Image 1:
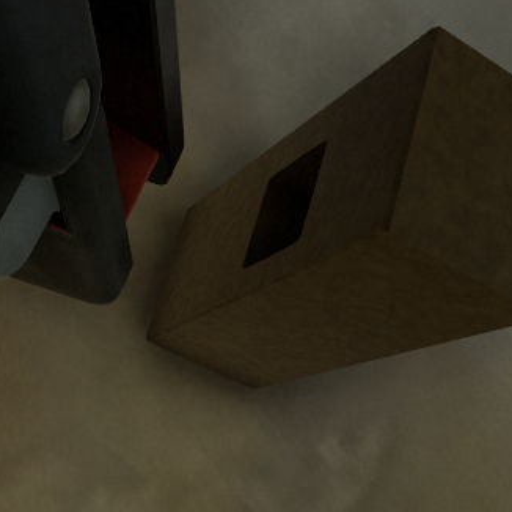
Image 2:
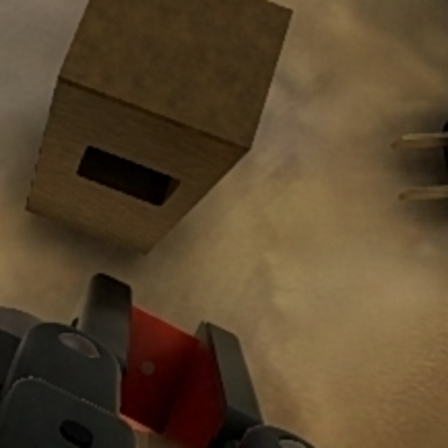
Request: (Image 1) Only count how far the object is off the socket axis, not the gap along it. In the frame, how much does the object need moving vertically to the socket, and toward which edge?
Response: 10.6 mm, toward the top edge
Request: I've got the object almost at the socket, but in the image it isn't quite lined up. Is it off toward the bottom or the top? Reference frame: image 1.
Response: bottom
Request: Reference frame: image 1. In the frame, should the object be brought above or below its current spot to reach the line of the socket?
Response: Above
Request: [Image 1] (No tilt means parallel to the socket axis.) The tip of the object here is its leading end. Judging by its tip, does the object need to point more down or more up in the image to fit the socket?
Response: up
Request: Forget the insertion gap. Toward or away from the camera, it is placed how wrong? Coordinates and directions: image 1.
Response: Too much toward the camera
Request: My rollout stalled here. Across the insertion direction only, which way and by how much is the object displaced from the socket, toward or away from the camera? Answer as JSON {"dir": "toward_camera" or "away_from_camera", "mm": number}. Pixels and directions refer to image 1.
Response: {"dir": "toward_camera", "mm": 5.0}
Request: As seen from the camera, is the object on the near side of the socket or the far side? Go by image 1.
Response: near
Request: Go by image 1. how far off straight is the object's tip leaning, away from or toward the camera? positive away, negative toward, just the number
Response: -2°
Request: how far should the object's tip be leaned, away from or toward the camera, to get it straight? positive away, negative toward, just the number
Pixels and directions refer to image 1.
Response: +2°
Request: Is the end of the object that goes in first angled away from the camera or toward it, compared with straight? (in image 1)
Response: toward
